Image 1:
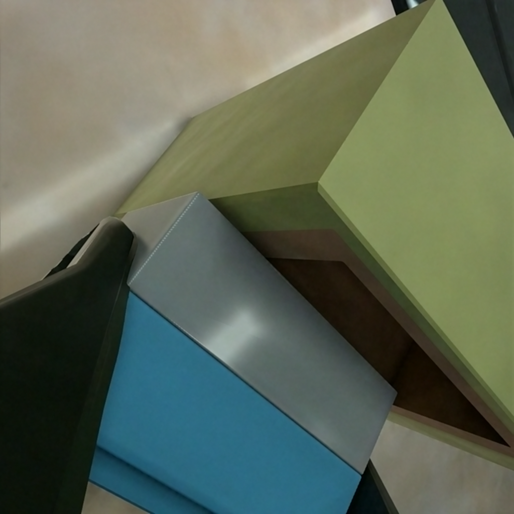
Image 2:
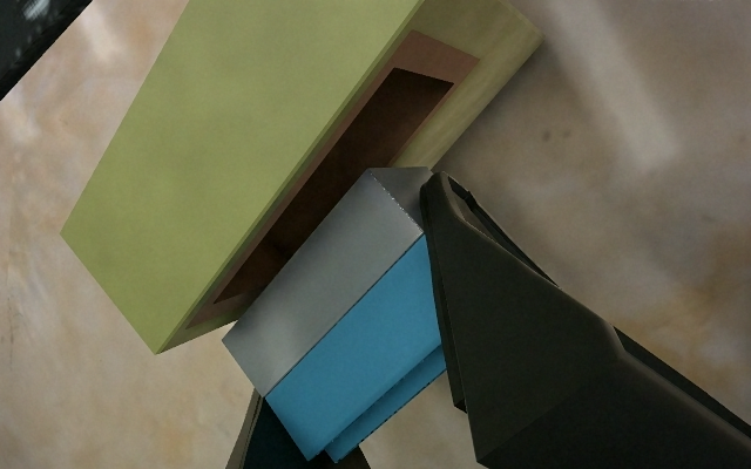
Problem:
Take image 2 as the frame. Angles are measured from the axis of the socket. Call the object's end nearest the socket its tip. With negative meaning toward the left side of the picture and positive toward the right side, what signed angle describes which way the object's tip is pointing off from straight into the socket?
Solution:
+3°

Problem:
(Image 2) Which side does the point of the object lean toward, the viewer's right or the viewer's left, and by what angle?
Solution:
The viewer's right, 3°

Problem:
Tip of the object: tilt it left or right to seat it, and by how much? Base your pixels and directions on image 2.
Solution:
Left by 3°

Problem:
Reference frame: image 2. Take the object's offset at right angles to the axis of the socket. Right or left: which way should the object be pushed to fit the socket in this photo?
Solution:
It should be pushed to the right.

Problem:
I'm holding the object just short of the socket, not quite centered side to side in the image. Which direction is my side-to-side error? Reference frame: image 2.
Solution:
Leftward.

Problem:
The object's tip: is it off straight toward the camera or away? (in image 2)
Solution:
Away, by 2°.

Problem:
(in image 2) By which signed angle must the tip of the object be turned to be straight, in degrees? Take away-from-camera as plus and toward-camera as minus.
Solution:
-2°

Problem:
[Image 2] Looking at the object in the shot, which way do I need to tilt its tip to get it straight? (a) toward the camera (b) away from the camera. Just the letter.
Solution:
a

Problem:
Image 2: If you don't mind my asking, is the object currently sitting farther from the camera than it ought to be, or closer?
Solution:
farther

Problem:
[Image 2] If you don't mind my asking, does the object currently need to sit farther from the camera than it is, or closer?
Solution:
closer
